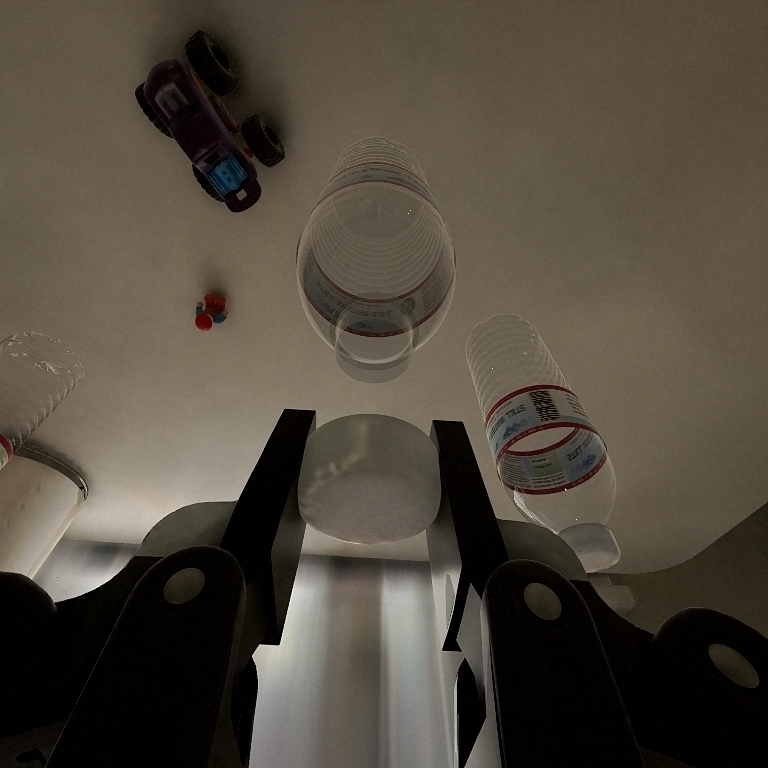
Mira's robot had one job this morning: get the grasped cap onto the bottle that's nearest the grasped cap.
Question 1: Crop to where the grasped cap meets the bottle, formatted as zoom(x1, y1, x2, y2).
zoom(230, 220, 520, 510)
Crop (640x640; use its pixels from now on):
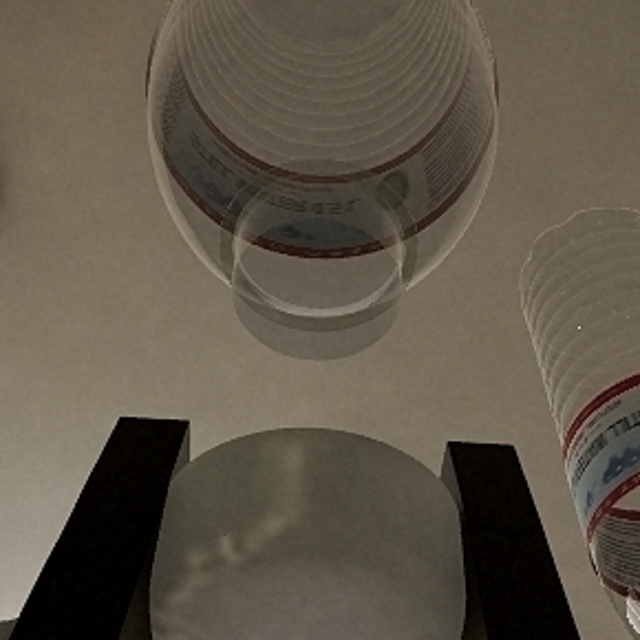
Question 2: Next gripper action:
It's lined up and straight, so guide it straight on.
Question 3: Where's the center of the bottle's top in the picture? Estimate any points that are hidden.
(317, 294)
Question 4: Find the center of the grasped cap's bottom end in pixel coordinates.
(309, 532)
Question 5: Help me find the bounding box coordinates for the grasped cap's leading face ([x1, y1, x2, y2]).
[158, 423, 460, 618]
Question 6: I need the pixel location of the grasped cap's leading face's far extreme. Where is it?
(305, 618)
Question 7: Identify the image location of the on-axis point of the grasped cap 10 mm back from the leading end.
(304, 625)
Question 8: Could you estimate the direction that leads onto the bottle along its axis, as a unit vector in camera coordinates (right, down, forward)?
[0.01, -0.64, 0.77]
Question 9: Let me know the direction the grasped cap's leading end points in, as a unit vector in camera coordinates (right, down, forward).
[0.02, -0.63, 0.77]
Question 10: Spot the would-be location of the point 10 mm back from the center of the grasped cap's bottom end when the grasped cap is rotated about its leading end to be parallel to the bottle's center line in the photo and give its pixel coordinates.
(305, 625)
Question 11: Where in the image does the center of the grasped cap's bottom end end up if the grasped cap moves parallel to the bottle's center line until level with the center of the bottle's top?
(319, 297)
